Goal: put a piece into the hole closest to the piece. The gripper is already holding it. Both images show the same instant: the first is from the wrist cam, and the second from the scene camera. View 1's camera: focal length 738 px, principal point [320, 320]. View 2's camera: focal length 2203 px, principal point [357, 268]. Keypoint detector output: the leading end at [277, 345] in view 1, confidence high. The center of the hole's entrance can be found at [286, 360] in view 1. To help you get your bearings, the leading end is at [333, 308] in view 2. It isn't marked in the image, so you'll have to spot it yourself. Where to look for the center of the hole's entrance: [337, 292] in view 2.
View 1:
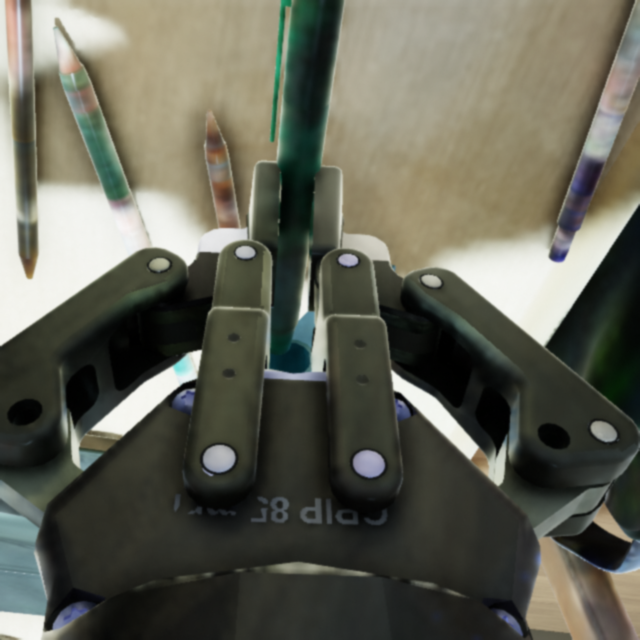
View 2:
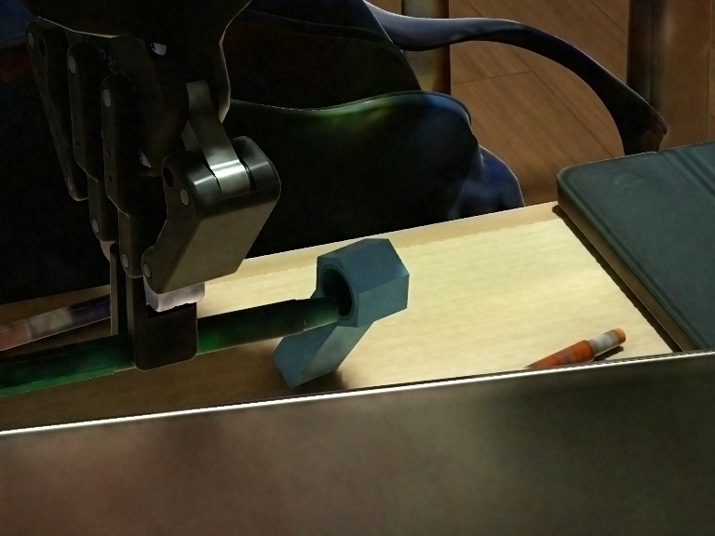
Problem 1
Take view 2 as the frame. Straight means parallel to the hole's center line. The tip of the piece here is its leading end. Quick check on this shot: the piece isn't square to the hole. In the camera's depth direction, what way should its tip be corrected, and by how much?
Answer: Away from the camera, 4°

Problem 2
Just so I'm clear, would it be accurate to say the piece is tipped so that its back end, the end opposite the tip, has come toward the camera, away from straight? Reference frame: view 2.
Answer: No
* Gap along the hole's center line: 4 mm
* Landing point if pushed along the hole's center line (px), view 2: [341, 305]
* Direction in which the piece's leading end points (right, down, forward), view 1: [-0.12, 0.66, 0.74]

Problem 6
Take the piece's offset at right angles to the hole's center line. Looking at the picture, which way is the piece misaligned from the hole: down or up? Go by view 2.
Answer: Down

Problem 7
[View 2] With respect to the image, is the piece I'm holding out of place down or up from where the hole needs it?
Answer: down
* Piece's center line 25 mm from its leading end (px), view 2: [266, 322]
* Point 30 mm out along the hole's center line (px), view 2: [263, 321]
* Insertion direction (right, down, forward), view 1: [0.03, 0.72, 0.69]
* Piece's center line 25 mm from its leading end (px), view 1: [283, 295]
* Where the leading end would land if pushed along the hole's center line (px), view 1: [278, 352]
